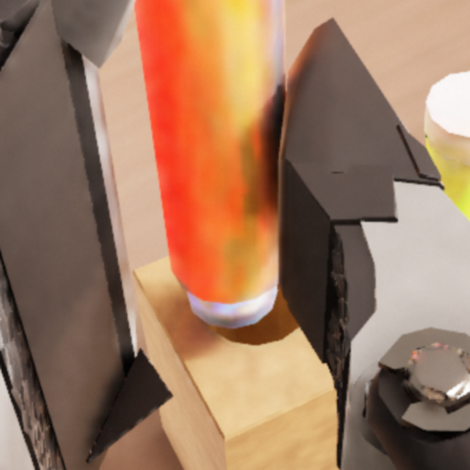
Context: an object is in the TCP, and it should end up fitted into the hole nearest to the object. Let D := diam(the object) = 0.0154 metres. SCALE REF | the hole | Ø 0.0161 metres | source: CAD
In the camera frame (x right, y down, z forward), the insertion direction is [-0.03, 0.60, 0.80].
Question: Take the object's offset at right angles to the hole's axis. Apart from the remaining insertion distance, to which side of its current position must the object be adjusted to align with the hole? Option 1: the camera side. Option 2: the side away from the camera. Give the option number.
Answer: 2

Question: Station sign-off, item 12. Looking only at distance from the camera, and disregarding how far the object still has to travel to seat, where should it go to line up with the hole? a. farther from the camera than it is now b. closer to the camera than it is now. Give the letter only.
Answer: a

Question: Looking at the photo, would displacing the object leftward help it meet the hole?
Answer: No

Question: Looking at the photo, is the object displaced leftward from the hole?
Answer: Yes

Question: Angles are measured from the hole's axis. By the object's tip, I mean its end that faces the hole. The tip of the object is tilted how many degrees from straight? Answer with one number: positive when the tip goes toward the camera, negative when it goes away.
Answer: +5°

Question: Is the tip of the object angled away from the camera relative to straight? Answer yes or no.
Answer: no
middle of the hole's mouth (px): (255, 296)
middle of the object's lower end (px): (232, 293)
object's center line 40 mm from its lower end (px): (214, 54)
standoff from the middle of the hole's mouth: 0.0057 m
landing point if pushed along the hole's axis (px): (233, 316)
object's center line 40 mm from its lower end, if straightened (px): (218, 77)
